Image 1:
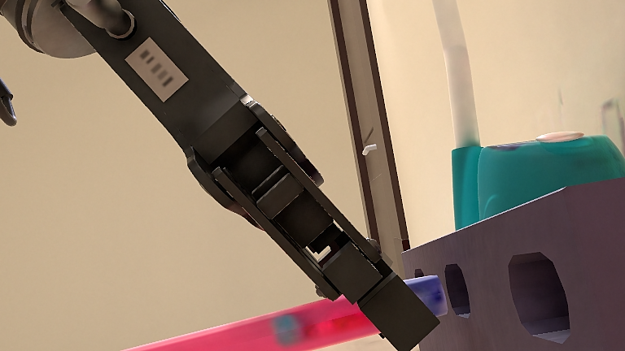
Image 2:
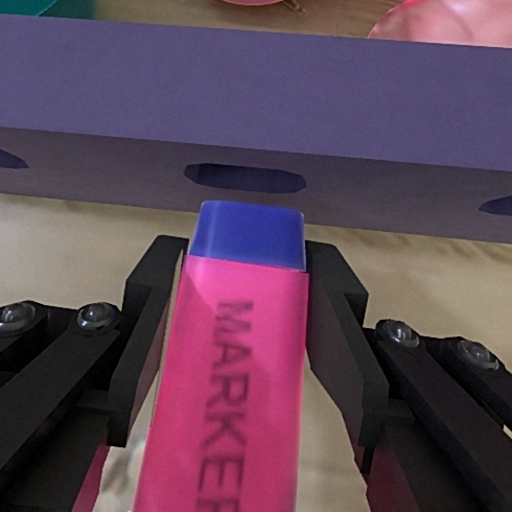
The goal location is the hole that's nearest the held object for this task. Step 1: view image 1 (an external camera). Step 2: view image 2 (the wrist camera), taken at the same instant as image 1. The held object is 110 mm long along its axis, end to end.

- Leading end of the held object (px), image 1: (438, 294)
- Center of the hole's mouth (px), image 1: (456, 290)
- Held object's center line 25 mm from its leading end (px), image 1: (363, 310)
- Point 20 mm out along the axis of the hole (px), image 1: (397, 300)
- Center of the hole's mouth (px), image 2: (244, 179)
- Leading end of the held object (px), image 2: (252, 209)
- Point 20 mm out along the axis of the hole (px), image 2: (233, 273)
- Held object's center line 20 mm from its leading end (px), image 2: (241, 312)
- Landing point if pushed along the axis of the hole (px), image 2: (255, 180)
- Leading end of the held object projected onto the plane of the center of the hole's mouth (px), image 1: (458, 290)

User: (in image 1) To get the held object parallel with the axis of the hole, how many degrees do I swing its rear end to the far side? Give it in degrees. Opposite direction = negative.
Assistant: -0.9

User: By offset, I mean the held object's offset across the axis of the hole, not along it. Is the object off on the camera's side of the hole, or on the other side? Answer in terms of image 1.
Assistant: the camera's side

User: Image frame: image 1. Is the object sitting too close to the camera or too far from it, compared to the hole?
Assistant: Too close
